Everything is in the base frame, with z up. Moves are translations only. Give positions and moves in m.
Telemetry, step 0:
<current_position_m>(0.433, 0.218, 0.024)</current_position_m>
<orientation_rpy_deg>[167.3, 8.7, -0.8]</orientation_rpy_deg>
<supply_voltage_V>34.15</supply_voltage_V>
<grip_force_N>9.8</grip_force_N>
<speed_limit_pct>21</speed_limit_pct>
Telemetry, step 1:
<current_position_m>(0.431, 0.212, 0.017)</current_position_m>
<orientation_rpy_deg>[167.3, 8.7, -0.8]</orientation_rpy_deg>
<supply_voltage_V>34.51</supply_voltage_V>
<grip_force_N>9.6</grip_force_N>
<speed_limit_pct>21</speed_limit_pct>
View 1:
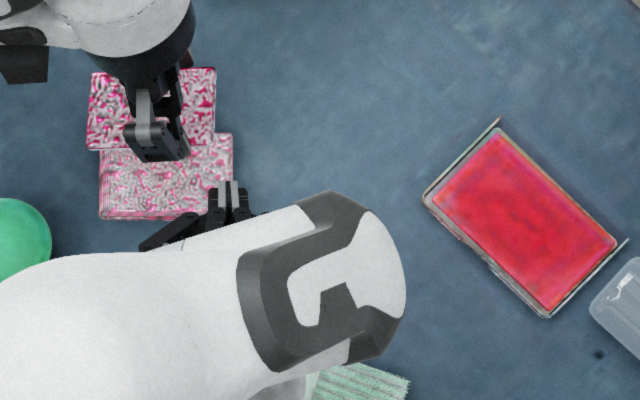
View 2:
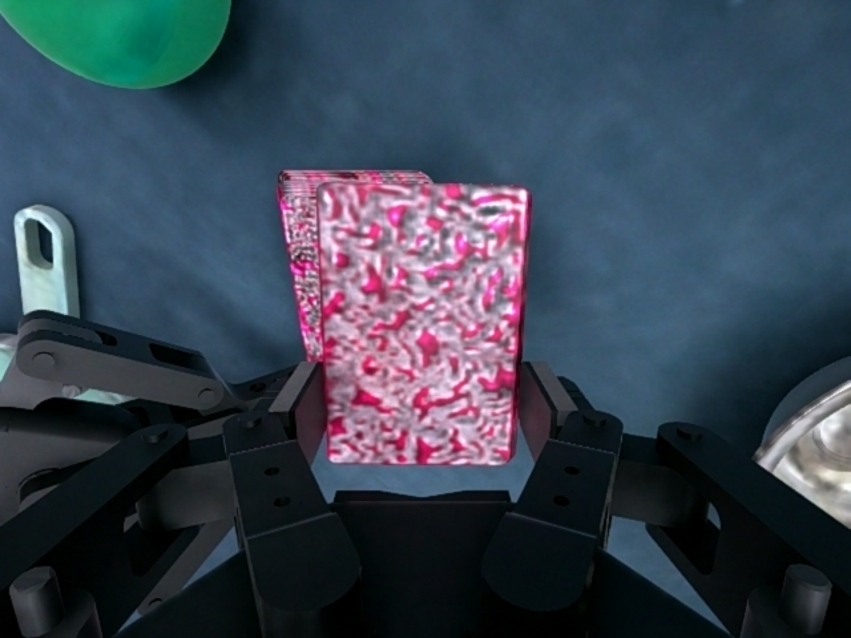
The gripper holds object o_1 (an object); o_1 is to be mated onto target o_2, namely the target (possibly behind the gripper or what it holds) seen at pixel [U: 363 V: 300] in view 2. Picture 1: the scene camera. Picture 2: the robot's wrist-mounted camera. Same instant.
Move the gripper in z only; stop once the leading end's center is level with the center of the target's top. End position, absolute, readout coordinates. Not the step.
(0.431, 0.212, -0.029)
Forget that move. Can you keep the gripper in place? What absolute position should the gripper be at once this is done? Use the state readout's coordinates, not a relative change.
(0.431, 0.212, 0.017)
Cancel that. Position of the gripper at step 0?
(0.433, 0.218, 0.024)
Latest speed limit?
21%
